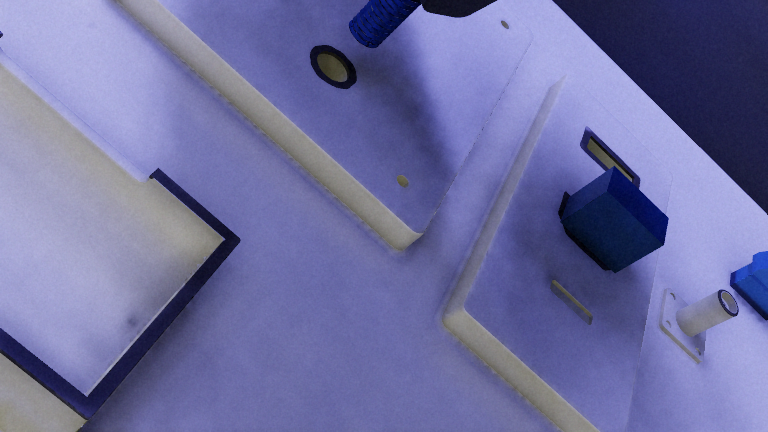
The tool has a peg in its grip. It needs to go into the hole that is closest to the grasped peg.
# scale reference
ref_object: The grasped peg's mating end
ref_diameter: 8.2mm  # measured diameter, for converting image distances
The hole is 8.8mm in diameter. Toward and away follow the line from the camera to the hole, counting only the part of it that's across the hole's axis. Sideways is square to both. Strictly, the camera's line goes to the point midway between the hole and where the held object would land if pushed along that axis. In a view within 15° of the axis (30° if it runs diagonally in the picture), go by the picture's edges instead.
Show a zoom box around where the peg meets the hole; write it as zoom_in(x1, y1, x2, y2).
zoom_in(260, 10, 400, 150)
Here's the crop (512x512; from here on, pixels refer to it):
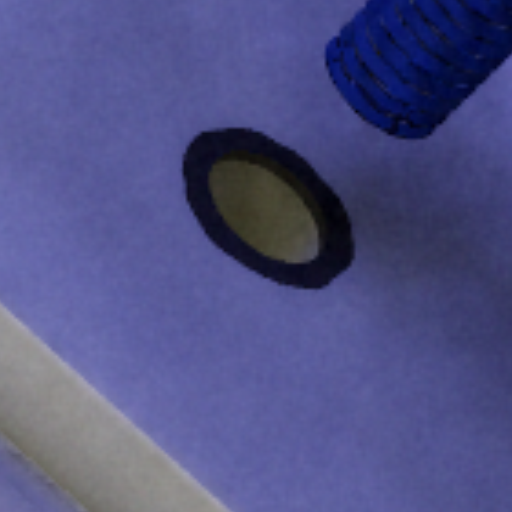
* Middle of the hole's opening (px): (268, 206)
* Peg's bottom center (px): (380, 87)
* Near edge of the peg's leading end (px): (356, 115)
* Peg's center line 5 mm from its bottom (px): (431, 35)
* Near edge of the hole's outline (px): (241, 238)
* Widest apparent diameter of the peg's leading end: 138 px
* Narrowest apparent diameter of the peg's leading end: 71 px
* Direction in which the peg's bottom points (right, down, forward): [-0.62, 0.47, 0.63]
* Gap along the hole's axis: 13 mm
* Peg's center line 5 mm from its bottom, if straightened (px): (426, 33)
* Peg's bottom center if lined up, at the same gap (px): (384, 71)
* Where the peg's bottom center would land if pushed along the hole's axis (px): (263, 222)

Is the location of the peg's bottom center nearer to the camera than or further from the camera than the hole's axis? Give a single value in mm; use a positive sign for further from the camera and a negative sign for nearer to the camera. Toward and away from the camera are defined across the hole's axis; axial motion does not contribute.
-2

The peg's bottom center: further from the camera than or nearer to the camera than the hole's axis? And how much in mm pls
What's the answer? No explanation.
Nearer, 2 mm

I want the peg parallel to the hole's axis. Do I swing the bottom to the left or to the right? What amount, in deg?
Right, 3.3 degrees
